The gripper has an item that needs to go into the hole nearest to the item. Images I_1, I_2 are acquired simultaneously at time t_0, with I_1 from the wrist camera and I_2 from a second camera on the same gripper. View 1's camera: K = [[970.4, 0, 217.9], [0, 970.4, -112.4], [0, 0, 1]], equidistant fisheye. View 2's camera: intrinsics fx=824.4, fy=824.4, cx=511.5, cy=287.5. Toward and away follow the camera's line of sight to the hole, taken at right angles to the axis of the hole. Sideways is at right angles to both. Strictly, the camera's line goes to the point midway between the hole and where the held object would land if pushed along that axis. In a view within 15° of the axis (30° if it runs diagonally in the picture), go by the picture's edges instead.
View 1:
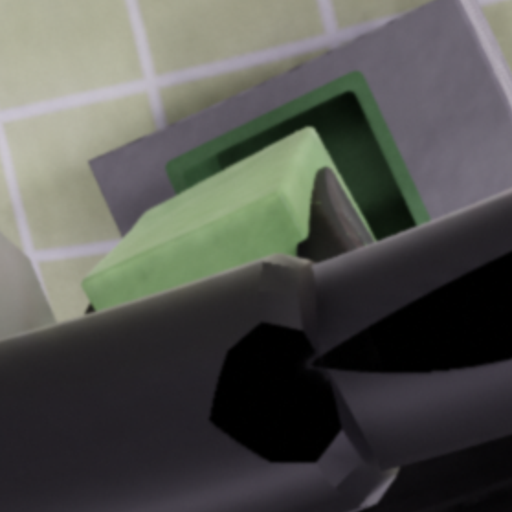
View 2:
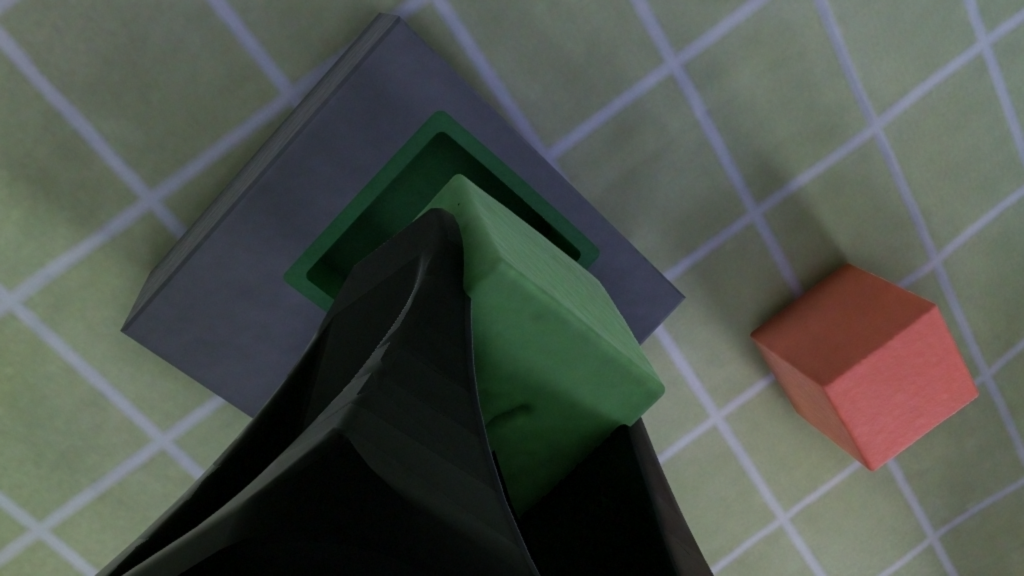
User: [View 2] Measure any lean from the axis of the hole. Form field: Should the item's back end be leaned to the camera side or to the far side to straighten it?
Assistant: The back end should be leaned 5° to the camera side.
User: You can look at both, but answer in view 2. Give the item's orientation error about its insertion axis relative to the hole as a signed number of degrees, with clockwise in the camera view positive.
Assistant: -2°
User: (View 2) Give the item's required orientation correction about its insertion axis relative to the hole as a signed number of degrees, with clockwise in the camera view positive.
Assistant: 2°
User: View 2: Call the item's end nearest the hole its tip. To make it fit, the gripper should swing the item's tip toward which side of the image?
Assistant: Left
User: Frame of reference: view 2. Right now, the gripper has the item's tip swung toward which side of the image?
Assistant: Right
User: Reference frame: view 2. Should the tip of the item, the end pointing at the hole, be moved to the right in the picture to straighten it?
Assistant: No
